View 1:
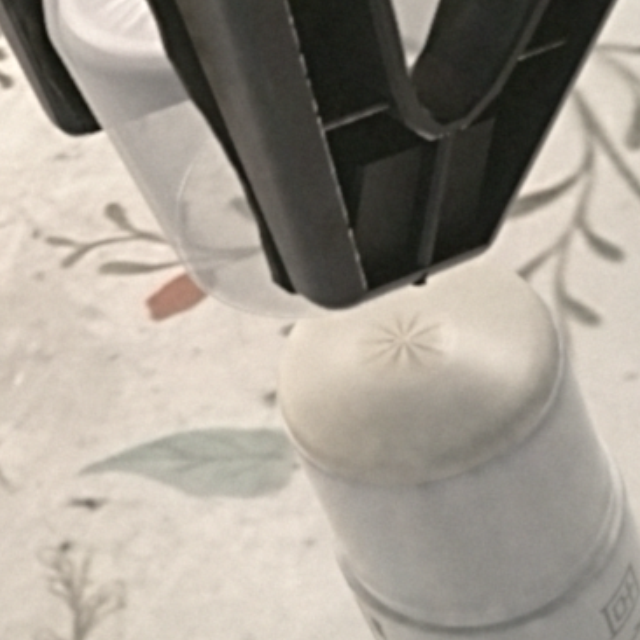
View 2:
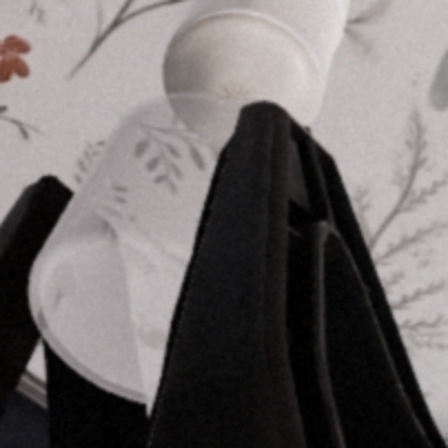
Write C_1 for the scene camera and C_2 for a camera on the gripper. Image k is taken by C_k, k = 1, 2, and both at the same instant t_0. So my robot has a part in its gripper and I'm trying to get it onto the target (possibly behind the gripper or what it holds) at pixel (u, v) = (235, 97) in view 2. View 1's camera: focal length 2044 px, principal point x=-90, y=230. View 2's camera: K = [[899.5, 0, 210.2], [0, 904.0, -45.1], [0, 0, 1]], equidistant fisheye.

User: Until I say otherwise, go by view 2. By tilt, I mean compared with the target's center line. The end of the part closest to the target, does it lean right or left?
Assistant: It leans right.
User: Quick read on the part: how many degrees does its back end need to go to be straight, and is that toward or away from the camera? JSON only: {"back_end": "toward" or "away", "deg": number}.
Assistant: {"back_end": "away", "deg": 3}
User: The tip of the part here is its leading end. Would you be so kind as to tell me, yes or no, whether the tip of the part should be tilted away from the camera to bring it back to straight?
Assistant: No
